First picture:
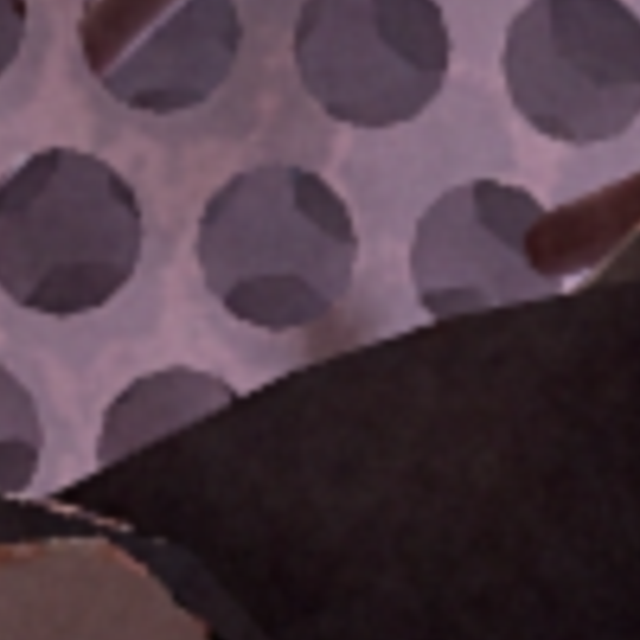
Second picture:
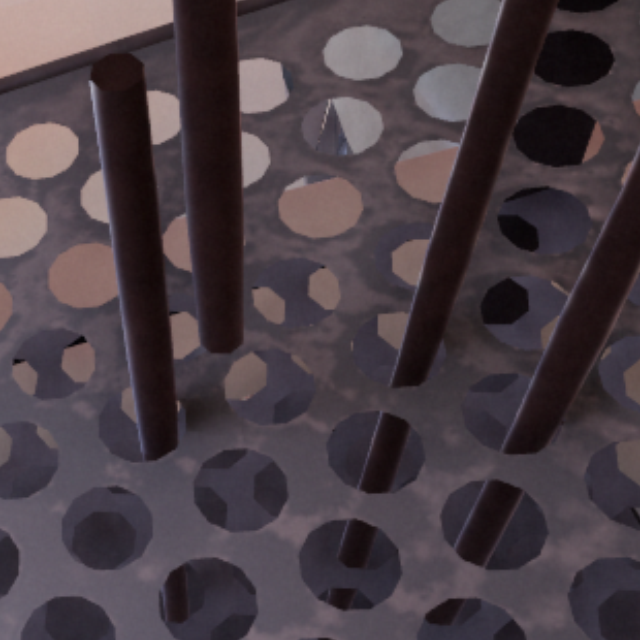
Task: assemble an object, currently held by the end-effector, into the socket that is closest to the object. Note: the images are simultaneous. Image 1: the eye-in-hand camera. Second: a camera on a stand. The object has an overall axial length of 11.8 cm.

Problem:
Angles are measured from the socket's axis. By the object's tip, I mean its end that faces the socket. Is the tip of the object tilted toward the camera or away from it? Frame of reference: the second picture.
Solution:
away

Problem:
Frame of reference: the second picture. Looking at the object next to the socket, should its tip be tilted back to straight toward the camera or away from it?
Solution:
Its tip should be tilted back toward the camera.

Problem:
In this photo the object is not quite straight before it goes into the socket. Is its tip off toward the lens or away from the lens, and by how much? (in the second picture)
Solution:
Away from the lens, 2°

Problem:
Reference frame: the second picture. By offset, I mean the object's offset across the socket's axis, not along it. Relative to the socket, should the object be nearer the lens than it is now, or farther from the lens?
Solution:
Nearer

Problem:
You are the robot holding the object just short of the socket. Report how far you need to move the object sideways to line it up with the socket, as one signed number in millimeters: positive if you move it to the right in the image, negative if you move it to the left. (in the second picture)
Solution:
+0.9 mm

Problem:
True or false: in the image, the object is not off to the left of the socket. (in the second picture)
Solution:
False

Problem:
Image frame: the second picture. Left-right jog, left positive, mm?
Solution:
-0.9 mm
